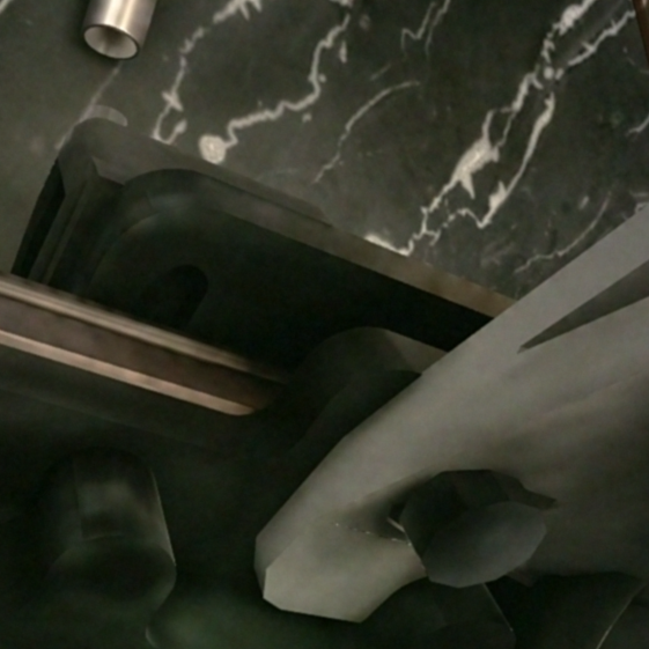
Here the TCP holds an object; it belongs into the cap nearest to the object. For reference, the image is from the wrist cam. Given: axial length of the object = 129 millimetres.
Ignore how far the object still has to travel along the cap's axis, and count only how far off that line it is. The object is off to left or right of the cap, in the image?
Right

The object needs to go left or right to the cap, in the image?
Left

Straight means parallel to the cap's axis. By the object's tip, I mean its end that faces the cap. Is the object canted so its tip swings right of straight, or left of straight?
Left

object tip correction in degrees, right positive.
2.9

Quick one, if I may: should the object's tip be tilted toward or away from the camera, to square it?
Toward
